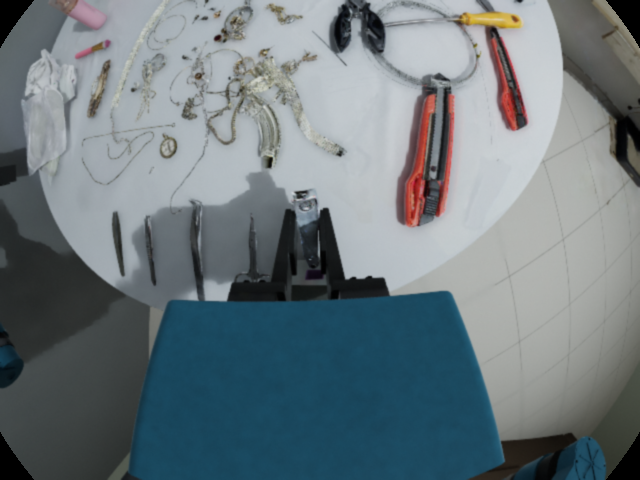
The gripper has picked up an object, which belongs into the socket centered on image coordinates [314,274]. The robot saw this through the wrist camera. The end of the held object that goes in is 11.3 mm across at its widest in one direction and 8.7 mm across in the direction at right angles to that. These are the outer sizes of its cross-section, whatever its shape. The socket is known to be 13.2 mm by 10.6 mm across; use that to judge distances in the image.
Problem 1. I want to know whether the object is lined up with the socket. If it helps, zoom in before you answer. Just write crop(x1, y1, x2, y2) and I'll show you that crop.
crop(270, 200, 370, 300)
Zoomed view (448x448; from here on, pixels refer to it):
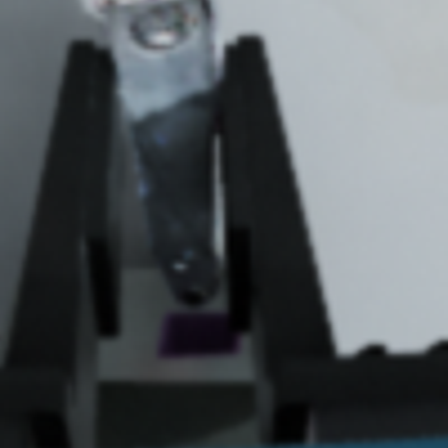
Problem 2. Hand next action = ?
Swing the object's tail end 9° away from the viewer, pivoting on its leading end. Roll it 5° clockwise, as seen from its tail end. Shift the object 9.6 mm toward the viewer. Then slide it straight in.
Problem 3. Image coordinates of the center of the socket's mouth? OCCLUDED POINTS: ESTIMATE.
(200, 334)
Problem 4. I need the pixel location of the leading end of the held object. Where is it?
(194, 296)
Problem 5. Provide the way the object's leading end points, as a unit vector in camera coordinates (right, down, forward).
[0.05, 0.69, 0.72]
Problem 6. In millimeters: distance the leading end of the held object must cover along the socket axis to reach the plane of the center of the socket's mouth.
1.0 mm
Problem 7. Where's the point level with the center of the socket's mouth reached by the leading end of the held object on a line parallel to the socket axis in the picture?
(194, 299)
